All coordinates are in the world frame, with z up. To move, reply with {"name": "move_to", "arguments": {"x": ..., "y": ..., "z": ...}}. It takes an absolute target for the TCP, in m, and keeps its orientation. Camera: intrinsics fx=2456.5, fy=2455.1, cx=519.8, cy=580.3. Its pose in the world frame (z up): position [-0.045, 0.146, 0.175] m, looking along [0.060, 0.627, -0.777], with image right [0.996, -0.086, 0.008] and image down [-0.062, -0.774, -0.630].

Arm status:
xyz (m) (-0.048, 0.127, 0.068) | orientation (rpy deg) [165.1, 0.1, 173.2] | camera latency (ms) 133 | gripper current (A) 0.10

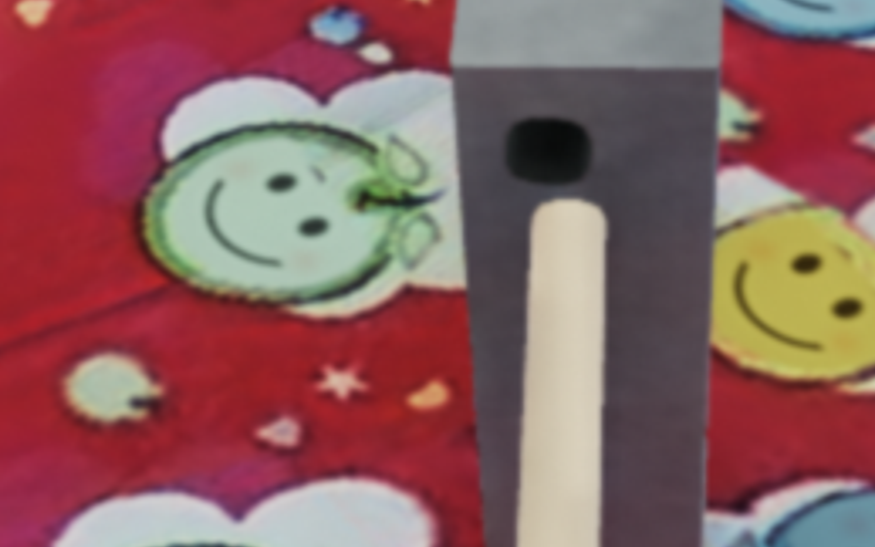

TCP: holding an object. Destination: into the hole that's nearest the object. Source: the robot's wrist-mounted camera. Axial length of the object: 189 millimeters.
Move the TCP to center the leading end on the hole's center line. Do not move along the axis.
{"name": "move_to", "arguments": {"x": -0.050, "y": 0.127, "z": 0.065}}
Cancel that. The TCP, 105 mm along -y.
{"name": "move_to", "arguments": {"x": -0.048, "y": 0.022, "z": 0.068}}
